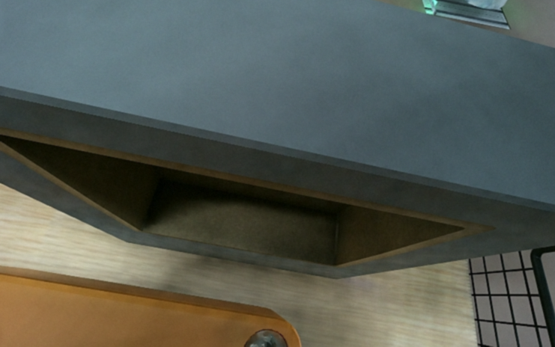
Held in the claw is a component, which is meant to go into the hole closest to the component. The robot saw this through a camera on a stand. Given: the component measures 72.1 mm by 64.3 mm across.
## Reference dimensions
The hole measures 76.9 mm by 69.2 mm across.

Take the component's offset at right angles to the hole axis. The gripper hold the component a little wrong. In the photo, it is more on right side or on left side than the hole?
Left side

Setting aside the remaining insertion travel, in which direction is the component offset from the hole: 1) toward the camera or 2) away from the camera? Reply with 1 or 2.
2

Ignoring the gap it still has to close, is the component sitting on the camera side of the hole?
No

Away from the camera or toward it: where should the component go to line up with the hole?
Toward it
